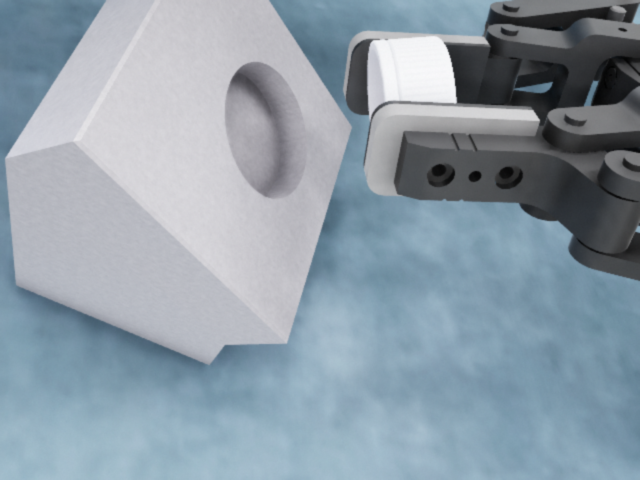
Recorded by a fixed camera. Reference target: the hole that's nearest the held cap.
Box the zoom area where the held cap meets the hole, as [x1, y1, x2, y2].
[140, 0, 480, 340]
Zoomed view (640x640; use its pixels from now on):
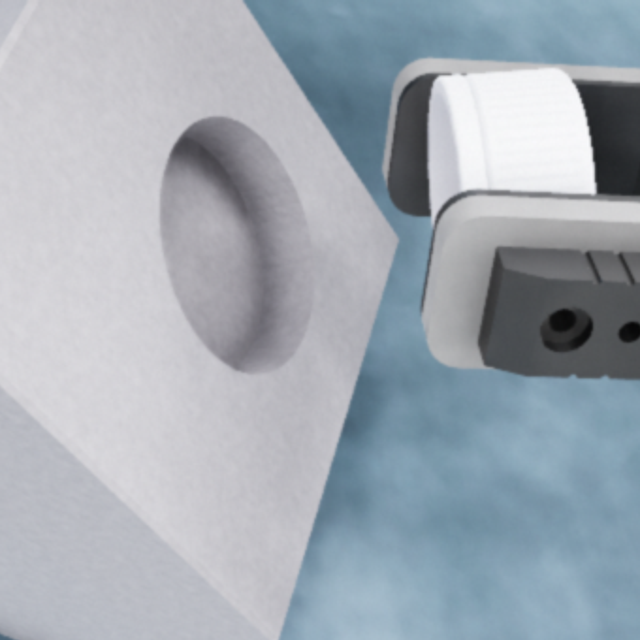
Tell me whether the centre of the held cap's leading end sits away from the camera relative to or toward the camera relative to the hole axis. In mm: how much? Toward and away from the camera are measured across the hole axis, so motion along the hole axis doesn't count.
0.3 mm toward
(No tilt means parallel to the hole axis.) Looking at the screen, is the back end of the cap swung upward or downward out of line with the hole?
downward
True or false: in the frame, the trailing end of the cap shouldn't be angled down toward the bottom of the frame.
True
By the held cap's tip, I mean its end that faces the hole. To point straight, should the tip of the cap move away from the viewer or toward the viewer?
away
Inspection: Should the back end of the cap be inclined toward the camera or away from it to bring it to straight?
The back end should be inclined 34° toward the camera.
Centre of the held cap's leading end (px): (445, 202)
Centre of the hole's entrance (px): (243, 246)
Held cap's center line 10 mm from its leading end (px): (518, 195)
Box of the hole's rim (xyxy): [159, 116, 314, 374]
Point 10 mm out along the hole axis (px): (298, 234)
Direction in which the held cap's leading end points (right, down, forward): [-0.99, 0.10, -0.04]
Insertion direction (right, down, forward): [-0.84, 0.09, 0.53]
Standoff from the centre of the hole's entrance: 34.2 mm
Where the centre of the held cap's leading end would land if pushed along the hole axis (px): (242, 246)
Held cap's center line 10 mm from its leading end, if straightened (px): (512, 187)
